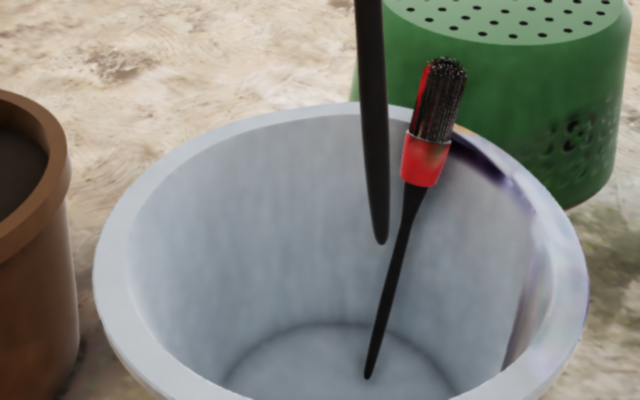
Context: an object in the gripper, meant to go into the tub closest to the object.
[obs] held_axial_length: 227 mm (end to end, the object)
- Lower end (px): [381, 241]
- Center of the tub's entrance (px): [342, 238]
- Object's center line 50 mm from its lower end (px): [376, 144]
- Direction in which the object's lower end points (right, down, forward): [0.09, 0.81, 0.58]
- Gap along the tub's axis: 17.5 mm
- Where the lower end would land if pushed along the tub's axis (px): [379, 271]
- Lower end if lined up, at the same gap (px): [343, 209]
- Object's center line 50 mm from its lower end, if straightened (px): [387, 147]
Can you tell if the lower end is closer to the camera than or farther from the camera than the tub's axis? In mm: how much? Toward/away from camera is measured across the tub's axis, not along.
Closer, 21.0 mm
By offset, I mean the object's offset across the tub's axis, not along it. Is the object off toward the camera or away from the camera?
toward the camera
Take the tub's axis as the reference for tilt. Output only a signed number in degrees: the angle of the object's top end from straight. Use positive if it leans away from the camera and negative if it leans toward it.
3
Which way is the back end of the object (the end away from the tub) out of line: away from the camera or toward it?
Away from the camera
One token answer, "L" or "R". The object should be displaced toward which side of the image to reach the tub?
L
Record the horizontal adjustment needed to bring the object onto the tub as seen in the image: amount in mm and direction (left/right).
17.7 mm left
